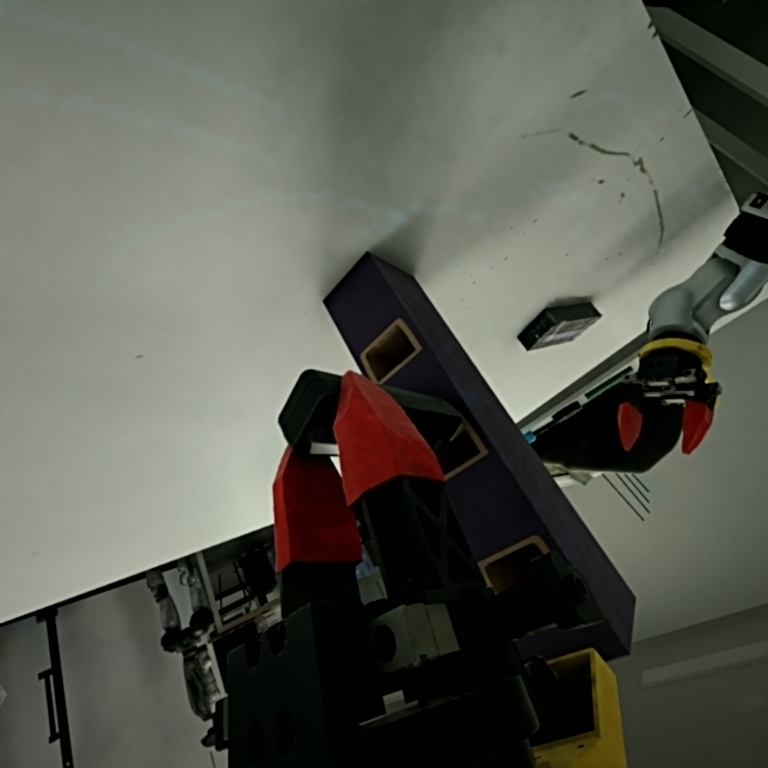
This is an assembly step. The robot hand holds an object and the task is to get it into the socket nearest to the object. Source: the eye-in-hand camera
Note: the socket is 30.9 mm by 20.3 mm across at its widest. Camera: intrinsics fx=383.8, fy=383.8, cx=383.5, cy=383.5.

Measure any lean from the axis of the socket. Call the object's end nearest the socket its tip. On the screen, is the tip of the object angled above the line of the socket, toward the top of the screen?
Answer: No
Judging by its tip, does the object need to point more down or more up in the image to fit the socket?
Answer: up
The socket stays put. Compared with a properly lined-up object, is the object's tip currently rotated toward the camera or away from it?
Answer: The tip is rotated 6° toward the camera.
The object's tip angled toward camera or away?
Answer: toward
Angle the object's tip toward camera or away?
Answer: away
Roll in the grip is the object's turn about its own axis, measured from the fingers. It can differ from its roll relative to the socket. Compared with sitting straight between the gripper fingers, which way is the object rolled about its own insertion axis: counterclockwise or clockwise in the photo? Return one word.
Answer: counterclockwise
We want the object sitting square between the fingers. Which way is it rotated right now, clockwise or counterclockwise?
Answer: Right now it's rotated counterclockwise, by 18°.
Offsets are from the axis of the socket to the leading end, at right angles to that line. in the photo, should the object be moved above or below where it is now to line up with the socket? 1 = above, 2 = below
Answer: 2
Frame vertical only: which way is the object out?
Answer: Toward the top
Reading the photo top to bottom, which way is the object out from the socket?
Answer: Toward the top
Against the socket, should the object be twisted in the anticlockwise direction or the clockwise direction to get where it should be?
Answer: clockwise
